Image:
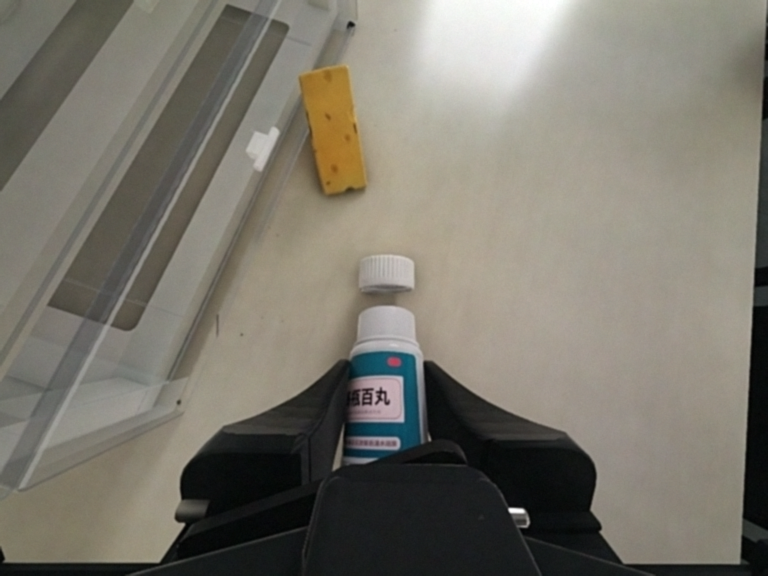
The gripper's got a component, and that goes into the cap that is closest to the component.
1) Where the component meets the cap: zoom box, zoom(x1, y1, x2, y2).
zoom(250, 200, 500, 450)
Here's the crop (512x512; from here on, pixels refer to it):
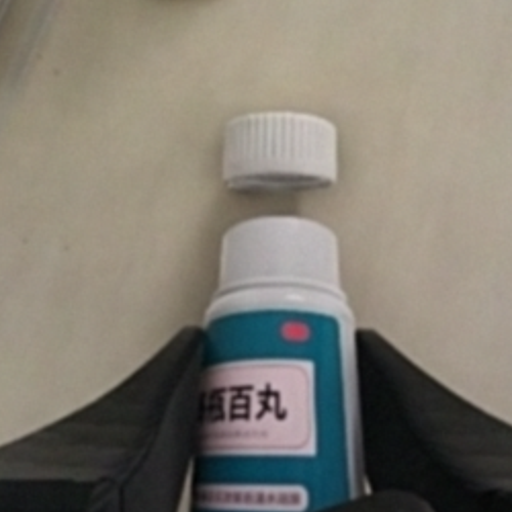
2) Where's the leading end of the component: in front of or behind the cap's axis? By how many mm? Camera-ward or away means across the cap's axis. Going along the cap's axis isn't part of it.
Hard to tell from this view: probably between 26.0 mm in front and 9.0 mm in front. A closer look or another angle would help.
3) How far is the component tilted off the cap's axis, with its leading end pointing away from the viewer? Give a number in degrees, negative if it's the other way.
+23
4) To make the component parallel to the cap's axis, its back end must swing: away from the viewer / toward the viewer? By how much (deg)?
23° away
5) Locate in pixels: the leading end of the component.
[279, 243]
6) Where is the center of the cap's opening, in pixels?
[279, 183]
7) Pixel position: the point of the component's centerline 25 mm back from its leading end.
[279, 338]
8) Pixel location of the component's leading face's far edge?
[279, 265]
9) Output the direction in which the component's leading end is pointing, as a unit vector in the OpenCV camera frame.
[0.01, -0.84, 0.54]
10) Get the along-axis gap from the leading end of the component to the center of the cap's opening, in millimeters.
19.6
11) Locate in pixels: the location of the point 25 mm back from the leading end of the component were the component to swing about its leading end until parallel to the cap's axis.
[278, 340]
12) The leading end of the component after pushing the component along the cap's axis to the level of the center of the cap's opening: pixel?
[280, 172]
